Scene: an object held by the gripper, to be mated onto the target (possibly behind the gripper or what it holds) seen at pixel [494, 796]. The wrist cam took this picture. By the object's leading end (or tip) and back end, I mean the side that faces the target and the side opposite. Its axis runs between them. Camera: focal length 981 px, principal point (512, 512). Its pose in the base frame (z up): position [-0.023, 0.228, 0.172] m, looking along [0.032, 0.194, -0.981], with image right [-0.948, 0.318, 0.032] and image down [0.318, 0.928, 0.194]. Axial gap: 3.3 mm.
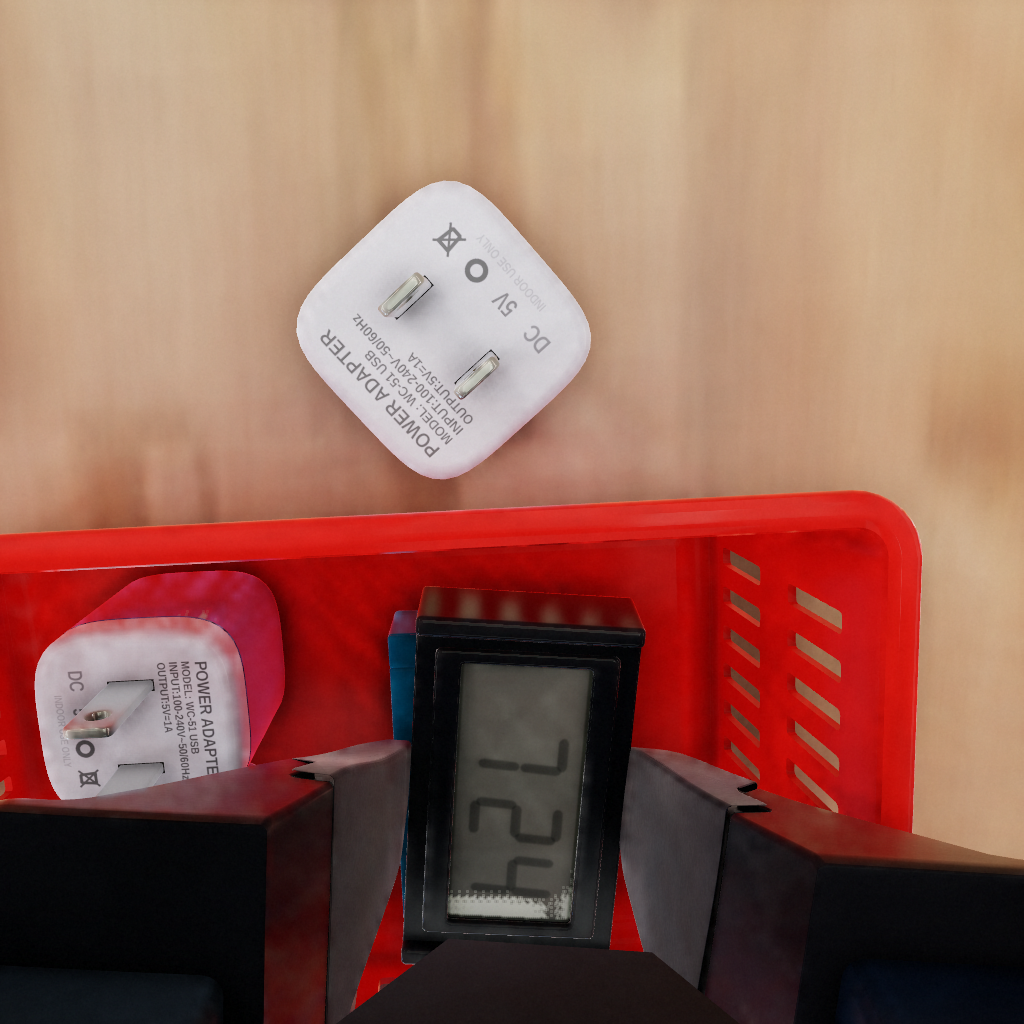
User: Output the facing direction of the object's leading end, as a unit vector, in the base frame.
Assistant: [-0.03, -0.05, -1.00]
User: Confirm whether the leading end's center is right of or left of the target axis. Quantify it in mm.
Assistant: right, 4.0 mm
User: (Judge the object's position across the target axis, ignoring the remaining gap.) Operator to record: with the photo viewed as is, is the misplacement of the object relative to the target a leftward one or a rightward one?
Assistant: Rightward
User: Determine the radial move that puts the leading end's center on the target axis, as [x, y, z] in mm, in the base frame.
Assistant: [6.2, 7.0, 0.0]
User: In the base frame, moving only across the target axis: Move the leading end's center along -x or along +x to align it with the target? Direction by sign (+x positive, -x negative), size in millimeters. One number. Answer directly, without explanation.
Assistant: 6.2
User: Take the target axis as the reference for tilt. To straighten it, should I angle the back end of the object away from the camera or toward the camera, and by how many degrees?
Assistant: Toward the camera, 3 degrees
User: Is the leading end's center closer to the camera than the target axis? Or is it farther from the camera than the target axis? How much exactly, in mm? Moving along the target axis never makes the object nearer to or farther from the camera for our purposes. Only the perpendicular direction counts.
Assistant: closer, 8.4 mm
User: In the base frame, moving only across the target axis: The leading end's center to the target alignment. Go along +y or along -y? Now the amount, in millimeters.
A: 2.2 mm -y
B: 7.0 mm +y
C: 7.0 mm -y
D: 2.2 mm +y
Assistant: B
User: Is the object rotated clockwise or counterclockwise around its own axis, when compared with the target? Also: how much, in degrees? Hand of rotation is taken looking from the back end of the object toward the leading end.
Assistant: clockwise, 5°
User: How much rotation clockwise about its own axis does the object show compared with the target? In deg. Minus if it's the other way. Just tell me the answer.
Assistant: 5
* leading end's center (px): (516, 757)
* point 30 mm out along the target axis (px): (496, 899)
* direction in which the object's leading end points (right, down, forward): [-0.02, -0.25, 0.97]
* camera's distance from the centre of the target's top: 17.3 cm
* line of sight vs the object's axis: 29°
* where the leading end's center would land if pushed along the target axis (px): (515, 748)
